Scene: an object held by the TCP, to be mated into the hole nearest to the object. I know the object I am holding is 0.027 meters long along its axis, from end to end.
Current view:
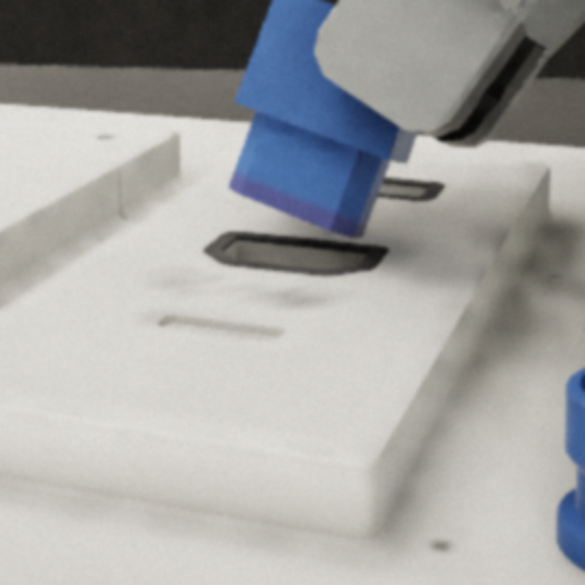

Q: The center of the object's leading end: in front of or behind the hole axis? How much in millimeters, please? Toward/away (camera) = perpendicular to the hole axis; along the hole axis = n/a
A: behind, 0.5 mm

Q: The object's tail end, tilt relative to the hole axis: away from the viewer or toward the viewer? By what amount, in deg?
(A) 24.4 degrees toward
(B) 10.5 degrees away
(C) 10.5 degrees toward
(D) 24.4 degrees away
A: B

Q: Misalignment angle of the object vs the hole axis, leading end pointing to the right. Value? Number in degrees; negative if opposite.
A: -19.9

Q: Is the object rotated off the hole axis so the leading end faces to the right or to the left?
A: left
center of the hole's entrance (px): [292, 253]
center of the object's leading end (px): [292, 213]
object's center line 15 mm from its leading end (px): [332, 103]
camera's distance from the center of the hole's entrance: 18.4 cm
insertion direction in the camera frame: [0.00, 0.99, 0.15]
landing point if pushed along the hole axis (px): [292, 252]
